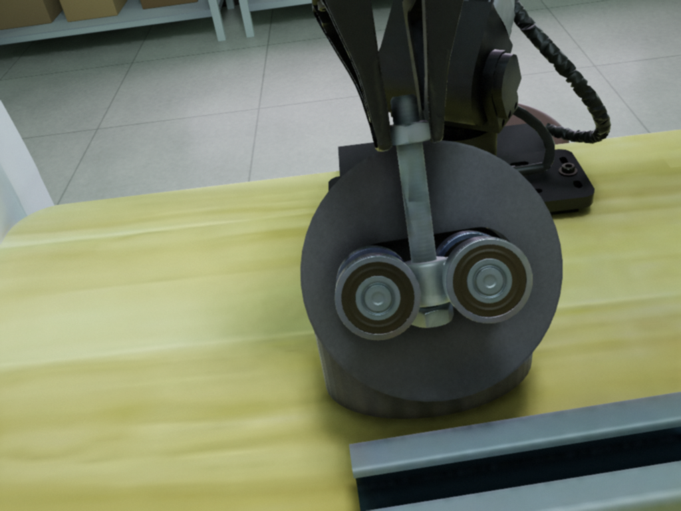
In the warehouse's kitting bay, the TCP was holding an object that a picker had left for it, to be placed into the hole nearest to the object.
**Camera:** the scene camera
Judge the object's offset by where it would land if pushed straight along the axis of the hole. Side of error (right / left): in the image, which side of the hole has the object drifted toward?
Left
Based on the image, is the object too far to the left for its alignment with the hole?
Yes
